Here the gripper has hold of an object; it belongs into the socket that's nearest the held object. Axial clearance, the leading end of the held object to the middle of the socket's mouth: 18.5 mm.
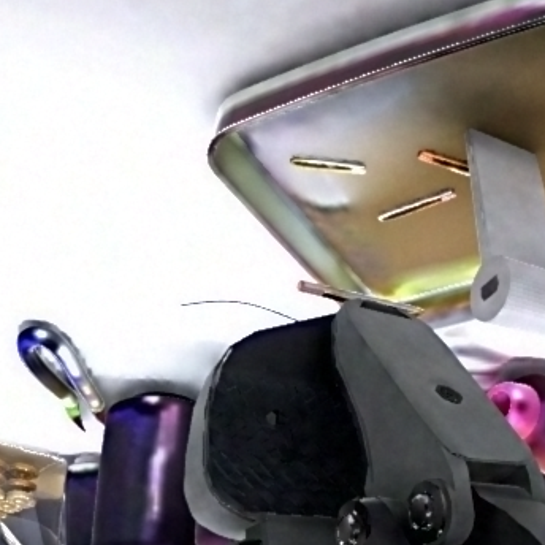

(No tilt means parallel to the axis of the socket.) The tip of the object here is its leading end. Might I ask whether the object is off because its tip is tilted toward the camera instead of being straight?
No
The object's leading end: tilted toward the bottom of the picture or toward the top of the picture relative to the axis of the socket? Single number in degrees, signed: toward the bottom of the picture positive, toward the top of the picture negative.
0
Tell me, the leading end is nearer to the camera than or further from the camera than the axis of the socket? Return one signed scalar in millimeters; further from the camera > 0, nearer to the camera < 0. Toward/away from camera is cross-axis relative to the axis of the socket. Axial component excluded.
-6.2
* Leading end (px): (422, 314)
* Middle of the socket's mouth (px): (489, 288)
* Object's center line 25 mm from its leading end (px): (316, 289)
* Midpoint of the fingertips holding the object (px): (367, 291)
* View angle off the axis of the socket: 57 deg
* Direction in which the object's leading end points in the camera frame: [0.77, 0.21, 0.61]
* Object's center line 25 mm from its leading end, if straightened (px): (311, 287)
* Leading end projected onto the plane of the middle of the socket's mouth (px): (494, 332)
